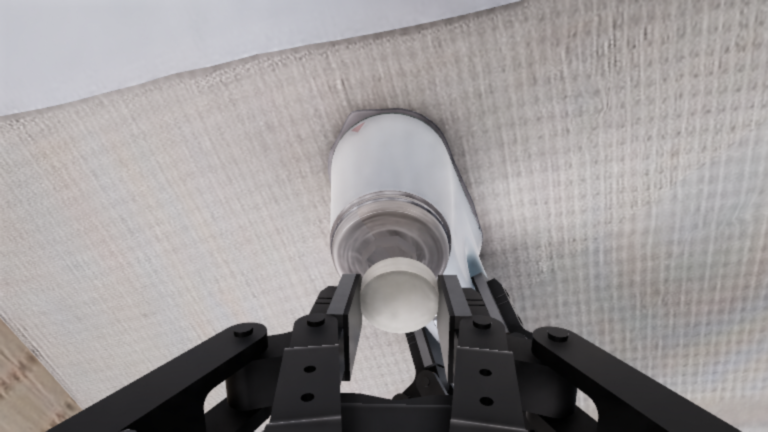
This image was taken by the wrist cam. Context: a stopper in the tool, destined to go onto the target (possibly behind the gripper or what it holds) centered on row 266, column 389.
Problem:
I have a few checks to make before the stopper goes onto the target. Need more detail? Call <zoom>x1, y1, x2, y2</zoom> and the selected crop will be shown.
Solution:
<zoom>310, 210, 440, 340</zoom>
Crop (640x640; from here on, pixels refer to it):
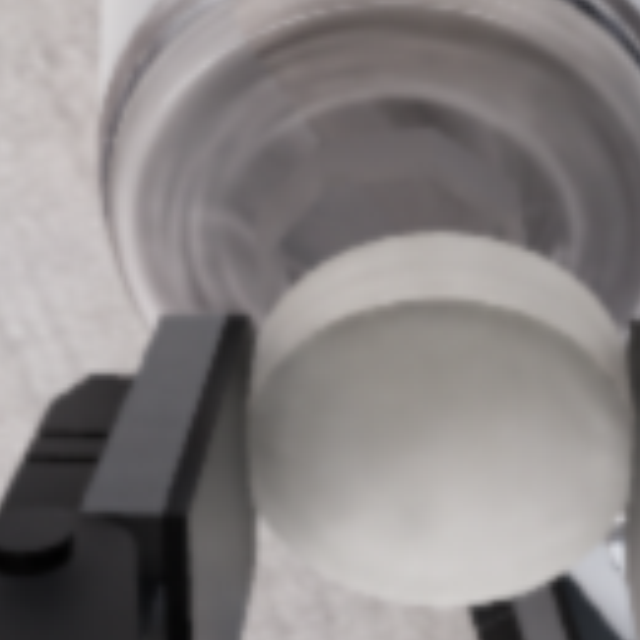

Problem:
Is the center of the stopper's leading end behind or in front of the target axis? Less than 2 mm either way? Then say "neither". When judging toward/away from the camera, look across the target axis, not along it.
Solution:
In front

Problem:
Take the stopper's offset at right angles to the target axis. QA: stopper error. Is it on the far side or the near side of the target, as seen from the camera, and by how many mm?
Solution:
Near side, 2.4 mm

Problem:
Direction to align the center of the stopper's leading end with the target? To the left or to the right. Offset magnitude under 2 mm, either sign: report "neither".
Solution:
Left

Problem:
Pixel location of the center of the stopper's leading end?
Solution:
(439, 392)

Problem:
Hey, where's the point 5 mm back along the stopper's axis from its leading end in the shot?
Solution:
(439, 433)

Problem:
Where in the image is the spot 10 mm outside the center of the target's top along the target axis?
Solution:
(391, 349)

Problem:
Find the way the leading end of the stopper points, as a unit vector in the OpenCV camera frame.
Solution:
[0.03, -0.48, 0.88]

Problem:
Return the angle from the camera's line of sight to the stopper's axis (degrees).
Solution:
38°

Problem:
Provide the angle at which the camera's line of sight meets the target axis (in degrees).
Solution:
36°

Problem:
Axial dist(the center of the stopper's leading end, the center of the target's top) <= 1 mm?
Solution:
No

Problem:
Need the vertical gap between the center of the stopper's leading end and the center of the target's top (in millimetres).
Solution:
18.4 mm

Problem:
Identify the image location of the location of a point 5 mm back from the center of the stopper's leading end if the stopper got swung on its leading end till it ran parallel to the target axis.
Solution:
(439, 434)

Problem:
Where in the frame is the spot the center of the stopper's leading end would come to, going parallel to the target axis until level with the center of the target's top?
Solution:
(438, 256)
